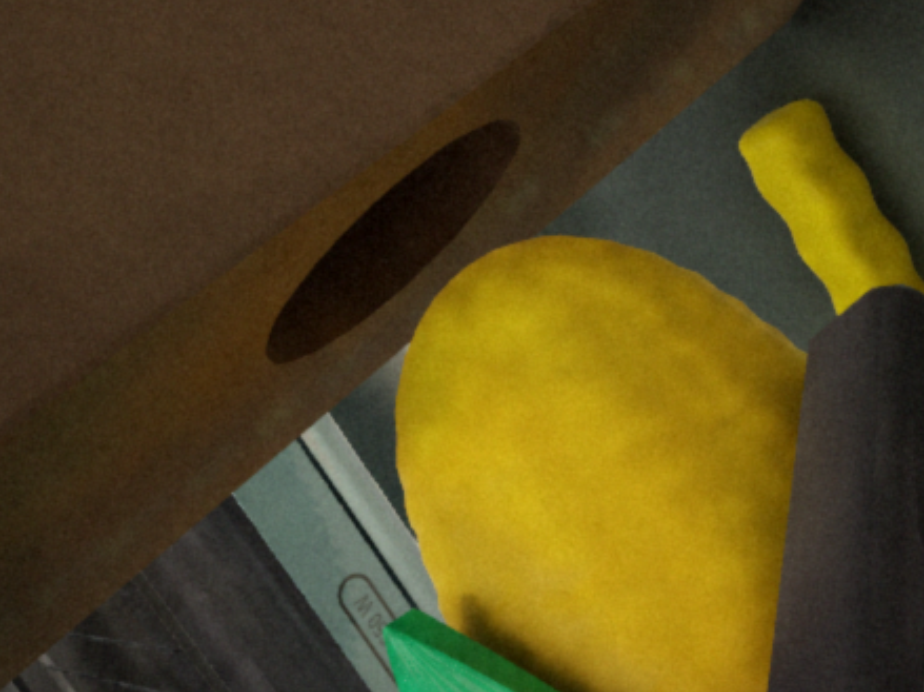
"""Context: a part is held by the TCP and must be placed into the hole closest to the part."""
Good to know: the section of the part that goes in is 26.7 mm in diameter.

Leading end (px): (472, 274)
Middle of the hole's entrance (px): (399, 243)
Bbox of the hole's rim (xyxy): [265, 120, 520, 363]
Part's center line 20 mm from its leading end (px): (623, 481)
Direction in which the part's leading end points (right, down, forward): [-0.59, -0.75, 0.30]
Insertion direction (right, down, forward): [-0.71, -0.70, 0.13]
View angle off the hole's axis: 76.3°
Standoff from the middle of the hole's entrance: 6.4 mm
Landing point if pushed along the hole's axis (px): (415, 216)

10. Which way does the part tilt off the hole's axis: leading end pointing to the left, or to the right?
Right

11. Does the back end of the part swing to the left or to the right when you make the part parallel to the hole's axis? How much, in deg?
8.1° right

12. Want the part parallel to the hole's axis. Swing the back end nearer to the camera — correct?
No
